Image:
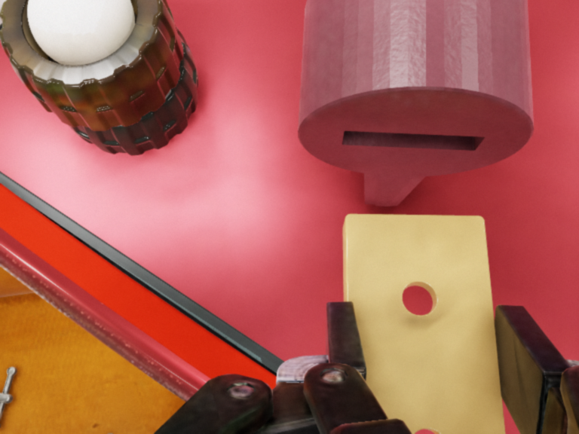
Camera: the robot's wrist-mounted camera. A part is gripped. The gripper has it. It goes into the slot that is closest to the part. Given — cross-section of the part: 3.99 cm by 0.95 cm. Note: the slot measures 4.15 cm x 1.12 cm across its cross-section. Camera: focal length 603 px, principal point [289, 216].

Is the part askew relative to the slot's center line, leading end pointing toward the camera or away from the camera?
Away
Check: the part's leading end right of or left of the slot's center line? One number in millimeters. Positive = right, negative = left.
0
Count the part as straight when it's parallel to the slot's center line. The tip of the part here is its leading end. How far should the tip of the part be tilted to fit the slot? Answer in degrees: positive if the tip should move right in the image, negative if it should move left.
+3°
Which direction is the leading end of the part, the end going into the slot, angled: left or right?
left
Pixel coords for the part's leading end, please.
[411, 219]
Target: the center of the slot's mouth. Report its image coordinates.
[411, 141]
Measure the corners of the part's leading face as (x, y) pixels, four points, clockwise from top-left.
[345, 213], [484, 215], [474, 226], [342, 224]
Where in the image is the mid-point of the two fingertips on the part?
[418, 337]
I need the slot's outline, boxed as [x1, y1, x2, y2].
[341, 130, 485, 150]
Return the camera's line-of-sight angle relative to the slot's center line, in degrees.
68°
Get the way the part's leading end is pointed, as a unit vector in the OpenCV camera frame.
[0.02, -0.94, 0.34]
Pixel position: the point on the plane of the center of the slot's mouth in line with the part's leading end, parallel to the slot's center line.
[411, 140]
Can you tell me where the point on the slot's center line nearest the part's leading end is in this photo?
[410, 219]
